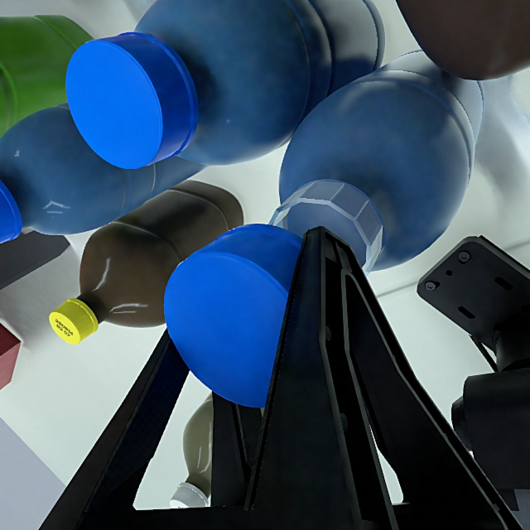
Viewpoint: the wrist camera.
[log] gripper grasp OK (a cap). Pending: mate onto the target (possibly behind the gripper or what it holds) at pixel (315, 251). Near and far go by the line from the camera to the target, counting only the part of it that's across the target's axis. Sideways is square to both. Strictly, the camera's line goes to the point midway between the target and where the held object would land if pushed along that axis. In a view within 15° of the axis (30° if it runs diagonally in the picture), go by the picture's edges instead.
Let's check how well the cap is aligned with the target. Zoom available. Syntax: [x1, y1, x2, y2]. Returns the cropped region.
[100, 190, 430, 520]
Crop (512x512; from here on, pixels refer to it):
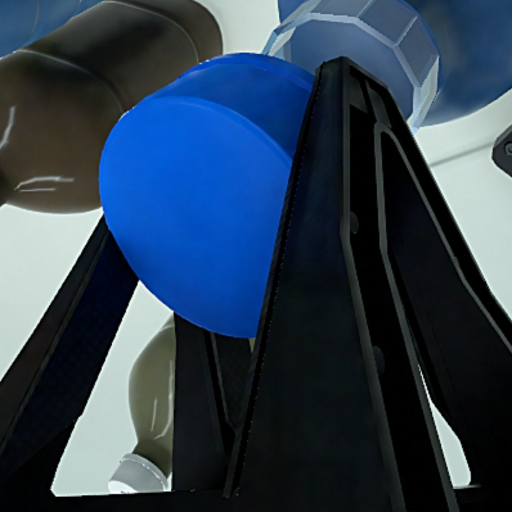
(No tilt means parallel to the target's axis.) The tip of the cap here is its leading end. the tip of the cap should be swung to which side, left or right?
left
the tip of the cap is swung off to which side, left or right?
right
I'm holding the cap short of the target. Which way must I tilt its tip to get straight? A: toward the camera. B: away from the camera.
A
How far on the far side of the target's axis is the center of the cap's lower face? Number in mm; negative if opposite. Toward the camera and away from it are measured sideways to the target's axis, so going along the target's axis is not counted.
1.9
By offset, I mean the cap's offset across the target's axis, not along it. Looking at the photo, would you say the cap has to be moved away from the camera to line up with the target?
No
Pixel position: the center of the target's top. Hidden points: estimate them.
(334, 95)
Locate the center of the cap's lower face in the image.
(260, 173)
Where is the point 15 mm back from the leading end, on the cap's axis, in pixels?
(215, 212)
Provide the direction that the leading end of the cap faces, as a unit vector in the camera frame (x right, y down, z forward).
[0.48, -0.34, 0.81]
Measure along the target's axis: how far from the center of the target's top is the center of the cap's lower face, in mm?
29.7 mm
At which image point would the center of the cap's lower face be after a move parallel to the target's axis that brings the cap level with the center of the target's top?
(322, 95)
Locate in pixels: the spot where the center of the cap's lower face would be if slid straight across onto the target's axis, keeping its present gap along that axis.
(274, 173)
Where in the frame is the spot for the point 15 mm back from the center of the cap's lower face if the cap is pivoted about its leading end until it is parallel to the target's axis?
(219, 225)
